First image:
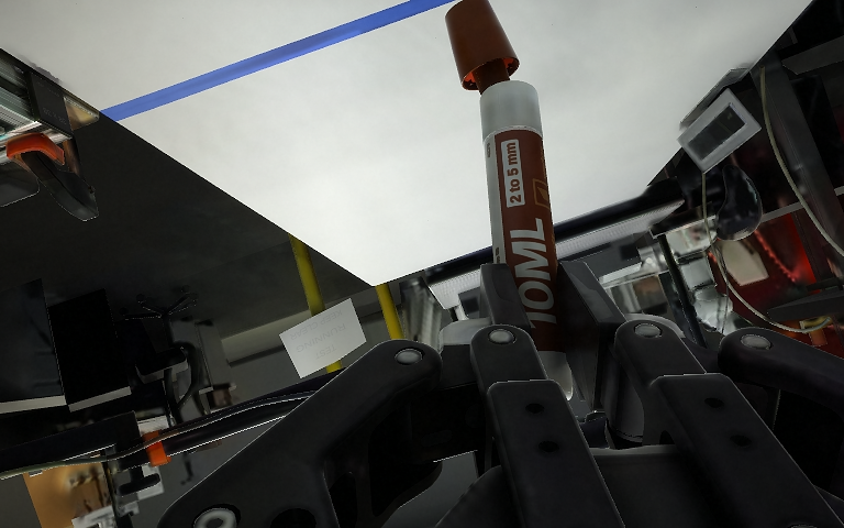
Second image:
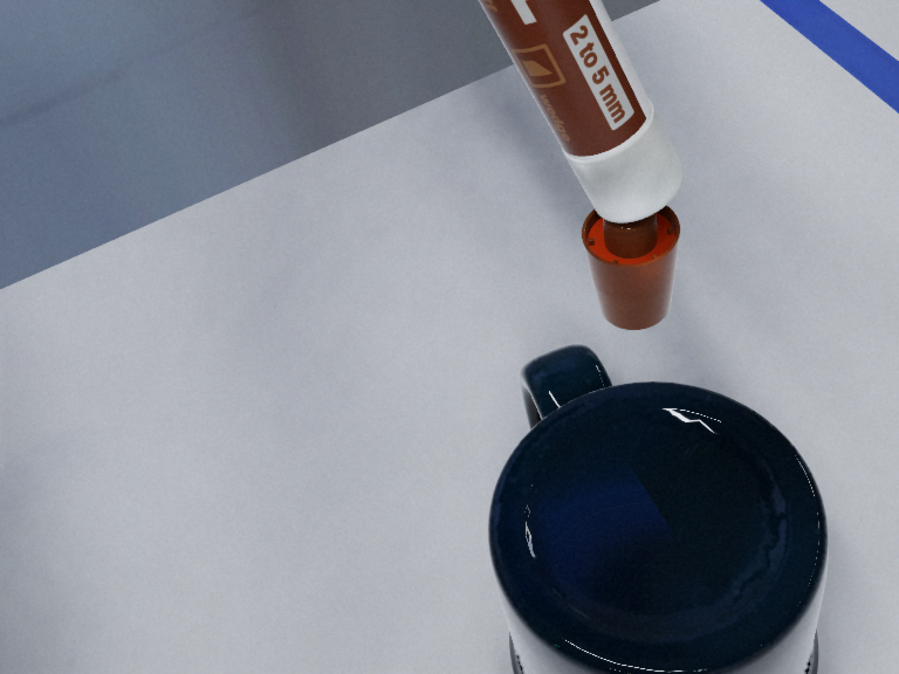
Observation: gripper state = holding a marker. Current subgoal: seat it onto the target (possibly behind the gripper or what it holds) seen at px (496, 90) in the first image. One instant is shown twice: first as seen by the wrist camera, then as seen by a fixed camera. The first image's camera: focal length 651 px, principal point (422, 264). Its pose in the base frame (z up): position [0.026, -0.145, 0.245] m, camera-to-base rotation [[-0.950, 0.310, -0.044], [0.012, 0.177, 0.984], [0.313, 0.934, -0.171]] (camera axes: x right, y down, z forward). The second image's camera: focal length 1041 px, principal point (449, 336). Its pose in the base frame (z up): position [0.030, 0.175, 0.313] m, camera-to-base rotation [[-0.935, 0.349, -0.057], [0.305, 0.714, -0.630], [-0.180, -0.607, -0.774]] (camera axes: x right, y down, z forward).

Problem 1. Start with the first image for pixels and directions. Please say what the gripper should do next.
Swing the marker's rear end 12° to the right and 15° away from the viewer, pivoting on its leading end. Move the marker 3 mm to the left. Then guide it straight on.
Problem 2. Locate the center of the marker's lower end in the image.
(508, 98)
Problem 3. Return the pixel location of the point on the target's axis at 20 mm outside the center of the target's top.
(518, 148)
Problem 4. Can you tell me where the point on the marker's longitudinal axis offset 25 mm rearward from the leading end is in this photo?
(515, 169)
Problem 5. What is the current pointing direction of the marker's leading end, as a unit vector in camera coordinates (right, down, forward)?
[-0.04, -0.93, 0.37]
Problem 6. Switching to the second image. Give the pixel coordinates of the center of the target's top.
(629, 210)
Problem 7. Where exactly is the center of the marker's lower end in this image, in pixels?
(639, 189)
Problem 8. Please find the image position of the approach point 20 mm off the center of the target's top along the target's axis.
(623, 130)
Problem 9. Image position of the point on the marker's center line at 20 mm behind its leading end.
(597, 109)
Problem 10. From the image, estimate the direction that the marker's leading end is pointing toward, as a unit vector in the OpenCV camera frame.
[0.48, 0.62, 0.62]
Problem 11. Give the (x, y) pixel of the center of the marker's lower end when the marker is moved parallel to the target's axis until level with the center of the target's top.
(639, 204)
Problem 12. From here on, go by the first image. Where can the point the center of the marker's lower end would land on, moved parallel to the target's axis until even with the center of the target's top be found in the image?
(504, 86)
